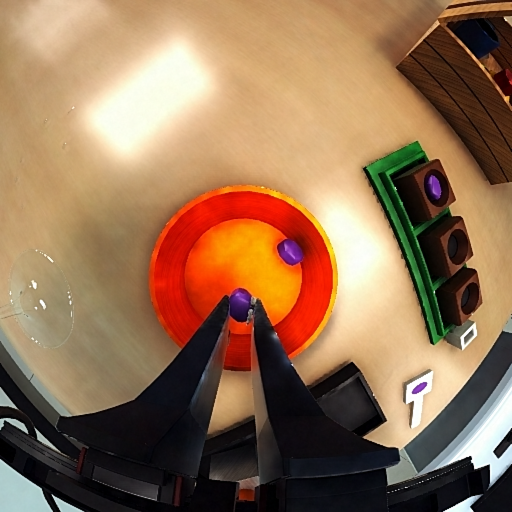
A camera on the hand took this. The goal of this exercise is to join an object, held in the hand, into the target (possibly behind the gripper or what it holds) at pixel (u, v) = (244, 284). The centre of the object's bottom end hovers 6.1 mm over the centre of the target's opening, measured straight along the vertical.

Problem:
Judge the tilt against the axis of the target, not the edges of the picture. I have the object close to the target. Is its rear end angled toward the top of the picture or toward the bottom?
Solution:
Bottom
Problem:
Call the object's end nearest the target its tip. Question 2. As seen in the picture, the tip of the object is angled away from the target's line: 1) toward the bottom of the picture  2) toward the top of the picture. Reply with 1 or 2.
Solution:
2
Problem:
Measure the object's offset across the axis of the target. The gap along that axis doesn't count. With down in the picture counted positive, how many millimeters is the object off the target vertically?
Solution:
6.6 mm
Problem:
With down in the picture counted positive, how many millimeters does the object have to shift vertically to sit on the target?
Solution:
-6.6 mm
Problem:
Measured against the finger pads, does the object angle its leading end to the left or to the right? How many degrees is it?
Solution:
0°
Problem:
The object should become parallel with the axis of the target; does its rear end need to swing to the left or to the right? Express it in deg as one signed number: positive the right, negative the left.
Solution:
+5
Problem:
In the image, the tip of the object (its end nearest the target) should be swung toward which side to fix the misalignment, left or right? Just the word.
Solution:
left
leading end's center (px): x=241, y=301
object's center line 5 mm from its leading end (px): x=240, y=305
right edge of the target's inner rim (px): x=332, y=282
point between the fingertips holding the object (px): x=241, y=305
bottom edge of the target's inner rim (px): x=245, y=366
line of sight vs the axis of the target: 11°
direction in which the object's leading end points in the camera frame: [0.02, -0.22, 0.98]
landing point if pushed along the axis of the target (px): x=241, y=298
